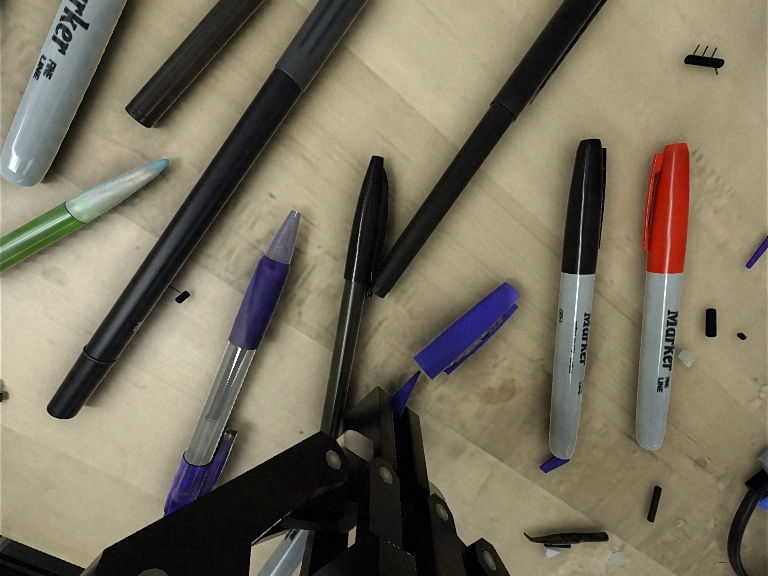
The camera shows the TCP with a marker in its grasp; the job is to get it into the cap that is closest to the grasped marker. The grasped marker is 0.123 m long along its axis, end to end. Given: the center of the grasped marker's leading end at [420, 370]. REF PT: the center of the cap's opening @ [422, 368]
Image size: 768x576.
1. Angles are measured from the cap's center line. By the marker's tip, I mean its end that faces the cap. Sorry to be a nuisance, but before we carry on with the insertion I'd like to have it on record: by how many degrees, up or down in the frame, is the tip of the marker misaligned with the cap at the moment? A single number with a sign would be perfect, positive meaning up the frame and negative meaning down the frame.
+13°
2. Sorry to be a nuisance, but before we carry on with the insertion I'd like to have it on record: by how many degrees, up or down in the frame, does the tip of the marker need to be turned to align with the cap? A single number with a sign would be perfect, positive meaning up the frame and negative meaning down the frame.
-13°
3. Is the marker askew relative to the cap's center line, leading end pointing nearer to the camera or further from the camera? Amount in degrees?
1 deg further
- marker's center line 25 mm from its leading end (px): [383, 422]
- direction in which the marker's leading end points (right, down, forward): [0.60, -0.79, 0.13]
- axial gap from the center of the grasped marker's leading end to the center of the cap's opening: 1 mm
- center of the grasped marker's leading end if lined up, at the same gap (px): [420, 370]
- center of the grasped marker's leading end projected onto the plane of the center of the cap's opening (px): [422, 368]
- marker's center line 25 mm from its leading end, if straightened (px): [373, 412]
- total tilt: 13 deg
